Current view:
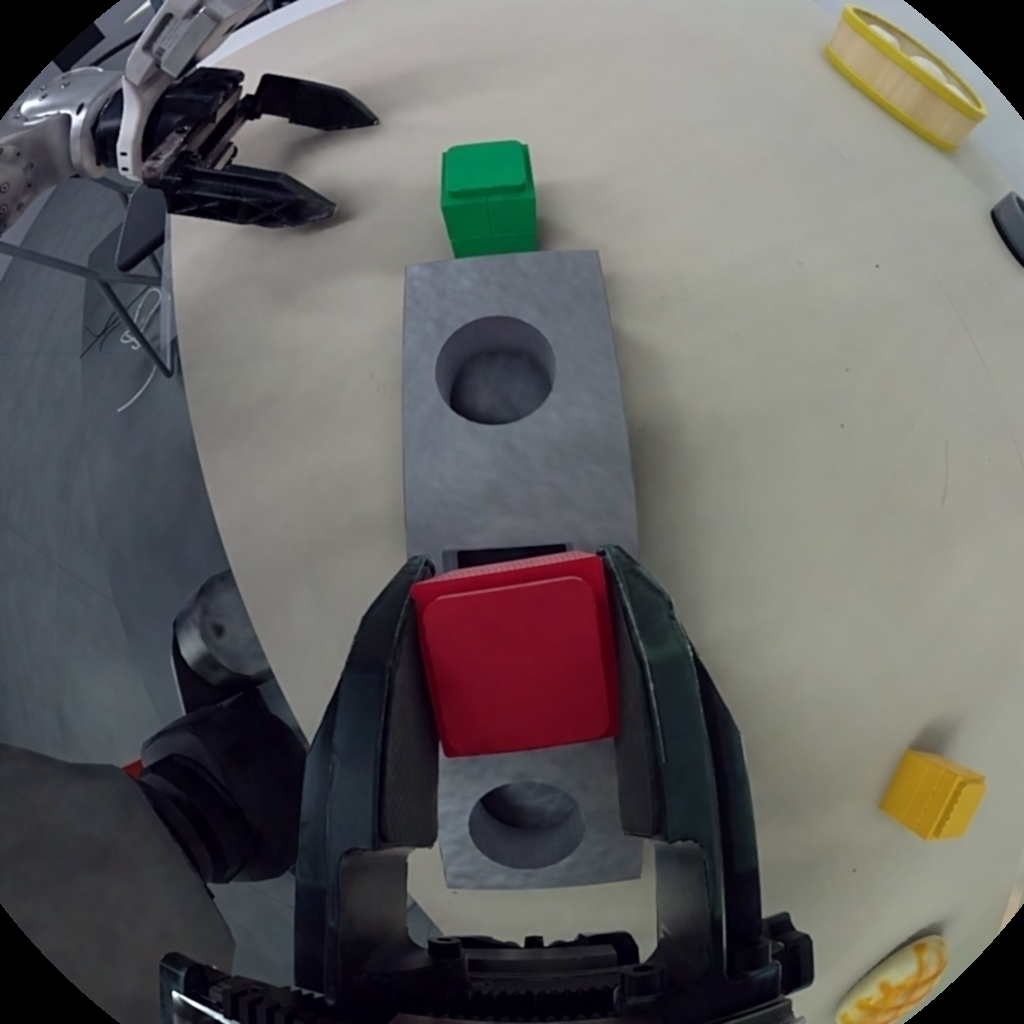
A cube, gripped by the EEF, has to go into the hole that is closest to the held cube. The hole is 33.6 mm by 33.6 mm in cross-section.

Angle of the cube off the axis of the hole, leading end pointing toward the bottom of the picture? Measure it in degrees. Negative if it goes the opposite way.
-2

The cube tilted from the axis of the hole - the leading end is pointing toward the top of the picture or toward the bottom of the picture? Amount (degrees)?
2 deg up

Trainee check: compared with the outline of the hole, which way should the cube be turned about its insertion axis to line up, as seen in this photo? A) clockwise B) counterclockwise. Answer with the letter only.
A

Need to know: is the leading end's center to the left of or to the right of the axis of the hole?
right

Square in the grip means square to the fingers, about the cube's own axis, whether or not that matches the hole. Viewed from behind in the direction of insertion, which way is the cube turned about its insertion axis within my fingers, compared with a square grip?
Anticlockwise

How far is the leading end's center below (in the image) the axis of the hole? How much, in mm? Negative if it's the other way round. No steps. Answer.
+3

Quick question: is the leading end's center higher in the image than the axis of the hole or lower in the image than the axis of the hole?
lower
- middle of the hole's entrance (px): (511,611)
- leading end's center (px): (525,623)
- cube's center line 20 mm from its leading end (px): (522,641)
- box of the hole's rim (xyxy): [441, 541, 580, 677]

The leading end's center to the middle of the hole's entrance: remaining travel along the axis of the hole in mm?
Hard to tell from nearly end-on: probably 0 to 6 mm. A side view would help.
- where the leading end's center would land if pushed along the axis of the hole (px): (525,622)
